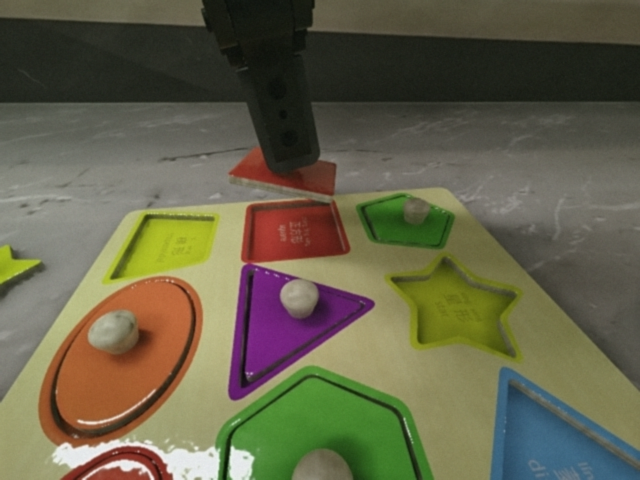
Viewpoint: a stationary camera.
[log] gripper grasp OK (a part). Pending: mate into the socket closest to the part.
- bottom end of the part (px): [288, 175]
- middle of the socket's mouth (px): [293, 226]
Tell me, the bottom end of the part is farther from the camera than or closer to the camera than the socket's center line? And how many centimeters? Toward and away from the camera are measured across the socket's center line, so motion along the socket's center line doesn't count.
0.24 cm farther
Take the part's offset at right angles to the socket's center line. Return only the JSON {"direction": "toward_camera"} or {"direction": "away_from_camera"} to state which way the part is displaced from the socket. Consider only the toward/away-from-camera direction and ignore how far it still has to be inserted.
{"direction": "away_from_camera"}
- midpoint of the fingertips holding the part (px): [287, 141]
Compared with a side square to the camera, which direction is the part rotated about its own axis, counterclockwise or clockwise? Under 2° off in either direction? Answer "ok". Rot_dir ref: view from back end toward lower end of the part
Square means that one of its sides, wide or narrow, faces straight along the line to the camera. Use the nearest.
clockwise
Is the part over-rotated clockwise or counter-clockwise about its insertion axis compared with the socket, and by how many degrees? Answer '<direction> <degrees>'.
clockwise 13
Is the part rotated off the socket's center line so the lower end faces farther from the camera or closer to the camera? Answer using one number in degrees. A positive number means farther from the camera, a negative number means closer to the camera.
-5
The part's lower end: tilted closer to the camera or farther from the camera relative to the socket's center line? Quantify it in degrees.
5° closer
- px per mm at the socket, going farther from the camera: 1.2
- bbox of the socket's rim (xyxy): [245, 199, 346, 260]
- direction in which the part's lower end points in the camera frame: [-0.18, 0.83, 0.53]
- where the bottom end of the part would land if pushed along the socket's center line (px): [292, 223]
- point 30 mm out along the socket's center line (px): [289, 170]
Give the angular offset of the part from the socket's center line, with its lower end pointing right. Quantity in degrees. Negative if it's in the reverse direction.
-12
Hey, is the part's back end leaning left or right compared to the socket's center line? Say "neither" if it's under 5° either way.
right
